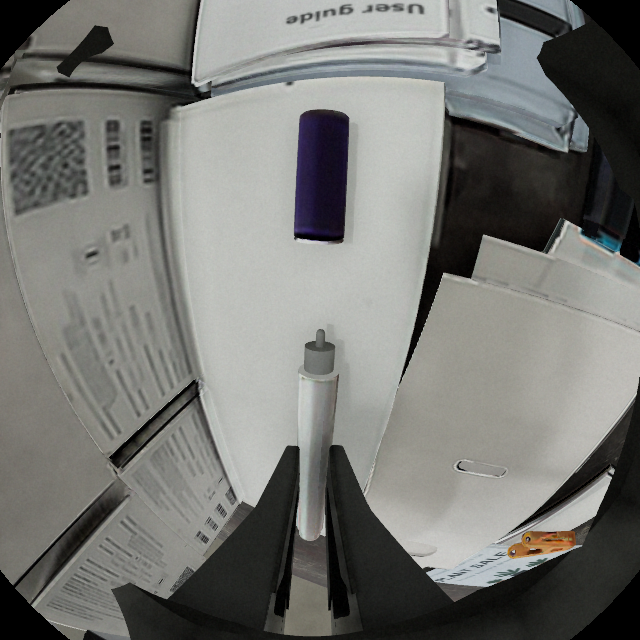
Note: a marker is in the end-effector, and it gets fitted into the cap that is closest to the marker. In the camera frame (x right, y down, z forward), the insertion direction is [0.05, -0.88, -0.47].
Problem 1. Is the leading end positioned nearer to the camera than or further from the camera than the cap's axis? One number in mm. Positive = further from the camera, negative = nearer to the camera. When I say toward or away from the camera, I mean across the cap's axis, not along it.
0

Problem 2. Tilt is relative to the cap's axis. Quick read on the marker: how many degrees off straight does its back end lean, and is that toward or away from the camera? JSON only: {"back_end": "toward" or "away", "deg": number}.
{"back_end": "toward", "deg": 13}

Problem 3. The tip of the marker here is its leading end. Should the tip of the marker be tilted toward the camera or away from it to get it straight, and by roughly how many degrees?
Toward the camera, 13°

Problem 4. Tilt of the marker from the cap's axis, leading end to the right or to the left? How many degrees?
0 degrees
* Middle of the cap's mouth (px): (318, 239)
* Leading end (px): (320, 329)
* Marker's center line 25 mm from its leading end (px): (316, 401)
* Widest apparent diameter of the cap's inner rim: 41 px
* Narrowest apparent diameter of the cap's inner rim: 8 px
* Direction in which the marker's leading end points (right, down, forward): [0.05, -0.96, -0.26]
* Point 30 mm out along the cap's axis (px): (314, 338)
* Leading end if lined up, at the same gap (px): (314, 328)
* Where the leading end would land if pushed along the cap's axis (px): (325, 239)
